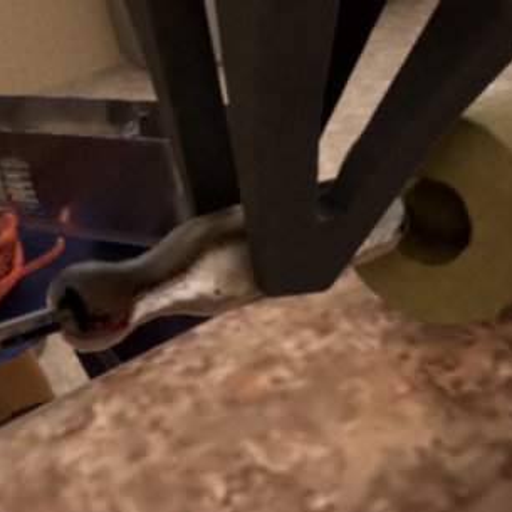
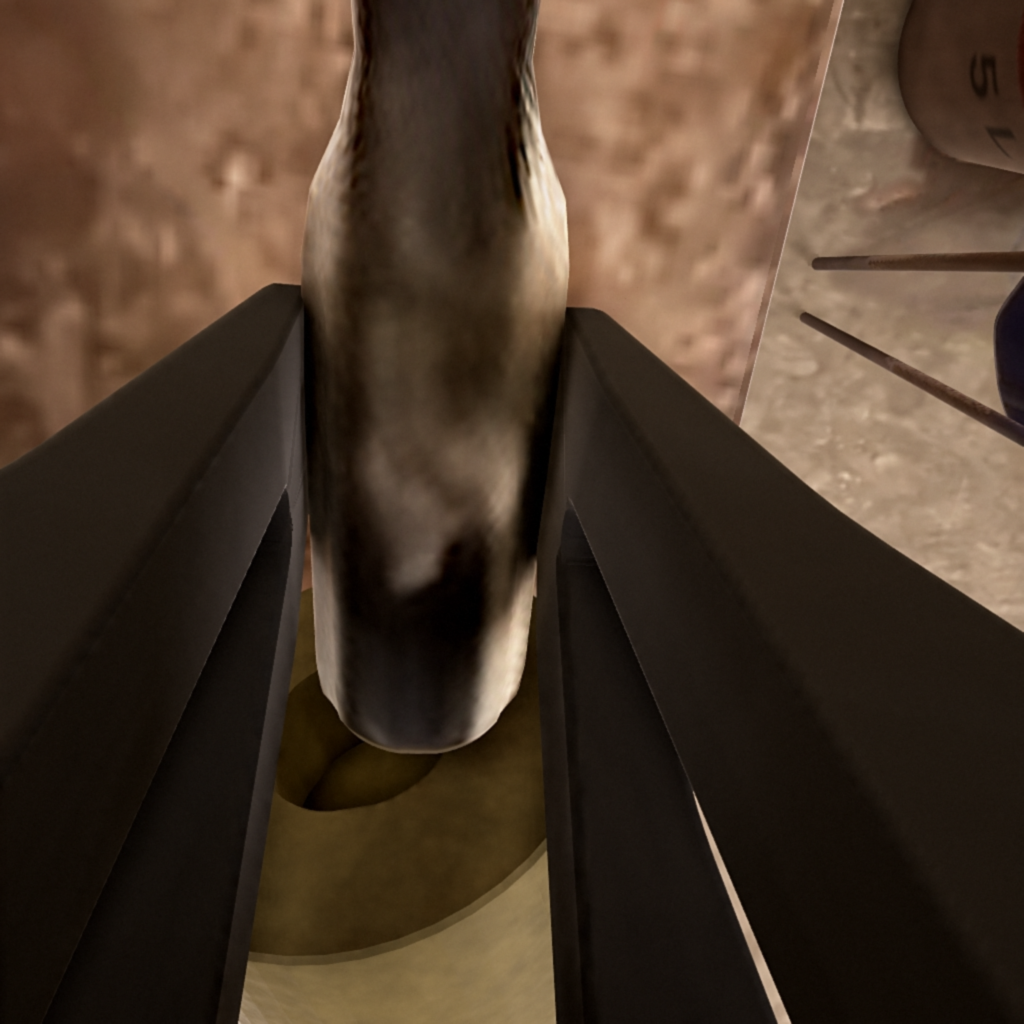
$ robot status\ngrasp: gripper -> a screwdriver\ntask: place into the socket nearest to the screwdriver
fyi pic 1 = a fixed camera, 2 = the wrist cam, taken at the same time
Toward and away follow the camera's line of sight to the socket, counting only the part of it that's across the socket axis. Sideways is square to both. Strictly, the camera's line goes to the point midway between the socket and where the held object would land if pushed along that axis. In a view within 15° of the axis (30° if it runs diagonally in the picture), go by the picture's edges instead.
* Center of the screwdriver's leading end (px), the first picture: [385, 208]
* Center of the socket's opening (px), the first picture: [425, 222]
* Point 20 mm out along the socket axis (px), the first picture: [374, 254]
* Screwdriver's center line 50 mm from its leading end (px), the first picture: [171, 281]
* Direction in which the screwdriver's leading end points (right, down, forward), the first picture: [0.82, -0.29, 0.49]
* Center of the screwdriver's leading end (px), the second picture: [420, 701]
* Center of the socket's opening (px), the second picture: [360, 724]
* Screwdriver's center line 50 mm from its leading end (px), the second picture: [434, 124]
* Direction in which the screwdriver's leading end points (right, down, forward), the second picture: [-0.07, 0.82, 0.56]
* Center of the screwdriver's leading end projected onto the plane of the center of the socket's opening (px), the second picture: [431, 735]
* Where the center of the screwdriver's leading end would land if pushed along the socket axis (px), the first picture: [396, 201]

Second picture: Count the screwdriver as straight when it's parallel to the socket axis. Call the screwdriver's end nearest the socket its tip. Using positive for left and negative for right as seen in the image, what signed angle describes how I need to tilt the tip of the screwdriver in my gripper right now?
-13.9°

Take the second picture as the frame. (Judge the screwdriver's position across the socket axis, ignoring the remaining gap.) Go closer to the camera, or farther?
Farther.

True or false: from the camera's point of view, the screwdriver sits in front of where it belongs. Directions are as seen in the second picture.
True

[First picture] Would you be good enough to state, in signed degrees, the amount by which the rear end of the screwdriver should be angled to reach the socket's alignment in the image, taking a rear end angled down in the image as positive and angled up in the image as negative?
+7.7°
